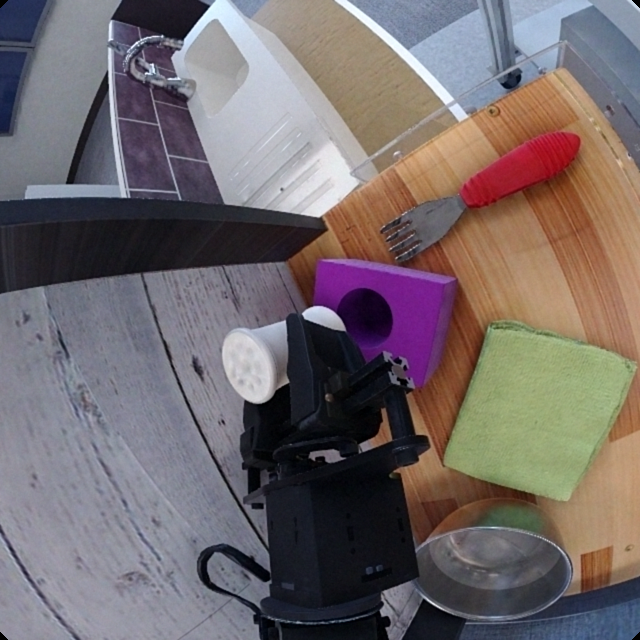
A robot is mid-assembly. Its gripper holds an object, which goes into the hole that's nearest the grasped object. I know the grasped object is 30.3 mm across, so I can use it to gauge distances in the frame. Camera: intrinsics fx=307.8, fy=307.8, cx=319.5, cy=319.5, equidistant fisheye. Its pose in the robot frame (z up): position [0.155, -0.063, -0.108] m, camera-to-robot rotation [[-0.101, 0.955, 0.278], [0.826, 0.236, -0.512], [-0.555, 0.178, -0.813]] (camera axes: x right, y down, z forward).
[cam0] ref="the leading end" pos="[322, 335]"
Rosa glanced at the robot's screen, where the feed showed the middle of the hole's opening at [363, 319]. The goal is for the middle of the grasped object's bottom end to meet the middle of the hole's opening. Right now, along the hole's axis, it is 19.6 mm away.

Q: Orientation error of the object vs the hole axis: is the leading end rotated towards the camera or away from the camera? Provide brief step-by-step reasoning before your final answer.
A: If it were straight, the object would be seen about 36° from end-on
It's seen about 39° from end-on
Its back end leans 39 - 36 = 3° away from the camera, so its leading end points towards the camera
Answer: towards
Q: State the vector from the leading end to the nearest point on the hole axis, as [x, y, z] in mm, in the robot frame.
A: [-7.8, 11.7, 0.0]
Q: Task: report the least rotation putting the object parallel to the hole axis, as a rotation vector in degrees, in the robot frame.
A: [-3, -2, 0]
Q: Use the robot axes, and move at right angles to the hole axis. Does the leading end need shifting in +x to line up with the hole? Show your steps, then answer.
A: Move down in the image ≈ -0.1 mm, along [0.83, 0.55, 0.00]
Move away from the camera ≈ -14.1 mm, along [0.55, -0.83, 0.00]
x: -0.1 × 0.83 + -14.1 × 0.55 = -7.8 mm
Answer: no
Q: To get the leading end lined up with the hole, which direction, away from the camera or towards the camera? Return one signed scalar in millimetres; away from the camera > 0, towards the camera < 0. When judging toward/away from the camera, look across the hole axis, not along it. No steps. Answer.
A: -14.1
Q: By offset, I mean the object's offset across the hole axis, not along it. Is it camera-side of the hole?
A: No.
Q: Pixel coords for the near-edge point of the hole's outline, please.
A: [390, 308]
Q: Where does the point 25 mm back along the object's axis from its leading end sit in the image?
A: [289, 349]
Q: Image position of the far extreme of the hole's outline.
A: [339, 329]
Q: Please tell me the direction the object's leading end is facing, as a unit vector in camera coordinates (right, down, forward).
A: [0.59, -0.20, 0.78]
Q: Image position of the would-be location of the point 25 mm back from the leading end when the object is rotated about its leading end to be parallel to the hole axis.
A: [291, 348]
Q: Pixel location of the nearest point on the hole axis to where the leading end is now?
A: [345, 326]
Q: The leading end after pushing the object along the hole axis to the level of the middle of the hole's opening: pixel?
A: [342, 327]
